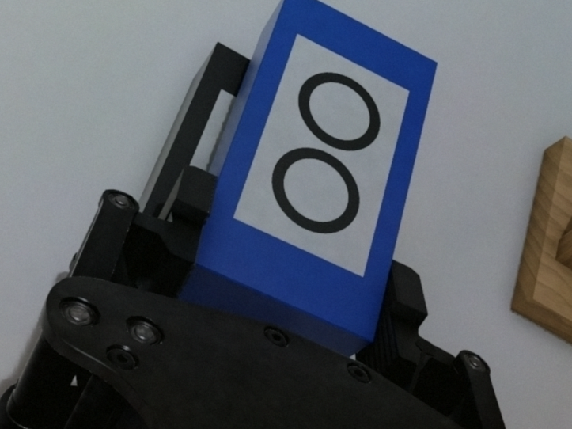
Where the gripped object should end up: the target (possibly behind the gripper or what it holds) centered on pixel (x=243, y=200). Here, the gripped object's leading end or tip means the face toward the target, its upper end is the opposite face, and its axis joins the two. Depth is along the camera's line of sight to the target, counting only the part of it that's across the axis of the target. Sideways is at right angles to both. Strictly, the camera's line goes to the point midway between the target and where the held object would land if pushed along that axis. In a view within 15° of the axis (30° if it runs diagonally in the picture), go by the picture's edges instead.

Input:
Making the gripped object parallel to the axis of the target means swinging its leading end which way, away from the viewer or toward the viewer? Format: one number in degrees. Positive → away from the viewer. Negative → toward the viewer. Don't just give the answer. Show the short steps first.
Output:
If it were straight, the gripped object would be seen about 37° from end-on
It's seen about 37° from end-on
Its upper end leans 37 - 37 = 0°
=> 0
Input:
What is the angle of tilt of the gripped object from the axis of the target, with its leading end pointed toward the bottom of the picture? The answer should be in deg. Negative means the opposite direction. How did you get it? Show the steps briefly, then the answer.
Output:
Leading end at [295, 187]
20 mm back along its center line: [328, 149]
If it were straight, that would be at [332, 152]
The difference has a component of 4.9 px toward the top of the picture
At about 4.27 px/mm, that's 4.9 / 4.27 = 1.1 mm
Its upper end leans asin(1.1 / 20) = 3° that way, so its leading end points toward the bottom of the picture
=> 3
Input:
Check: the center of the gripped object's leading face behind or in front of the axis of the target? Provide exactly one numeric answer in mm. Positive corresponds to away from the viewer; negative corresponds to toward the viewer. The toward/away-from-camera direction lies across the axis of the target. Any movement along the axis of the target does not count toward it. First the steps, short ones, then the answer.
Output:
Leading end at [295, 187], target at [243, 200]
Gap along the axis ≈ 7.3 mm
Pushed straight on, it lands at [282, 199]
Its miss has a component of 28.5 px away from the viewer
Scale that way ≈ 3.2 px/mm
Offset = 28.5 / 3.2 = 8.9 mm
=> 8.9
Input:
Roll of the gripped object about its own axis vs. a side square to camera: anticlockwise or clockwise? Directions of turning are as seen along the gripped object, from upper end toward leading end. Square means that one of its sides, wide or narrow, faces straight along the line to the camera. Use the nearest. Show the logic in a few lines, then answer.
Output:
Across its leading end, its midline runs from [216, 150] to [370, 223]
Square to the camera, that would run from [229, 130] to [360, 244]
So it's rolled about 19° anticlockwise
=> Anticlockwise
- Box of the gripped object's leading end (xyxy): [162, 31, 401, 368]
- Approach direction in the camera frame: [-0.42, 0.36, 0.84]
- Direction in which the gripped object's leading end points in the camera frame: [-0.37, 0.40, 0.84]
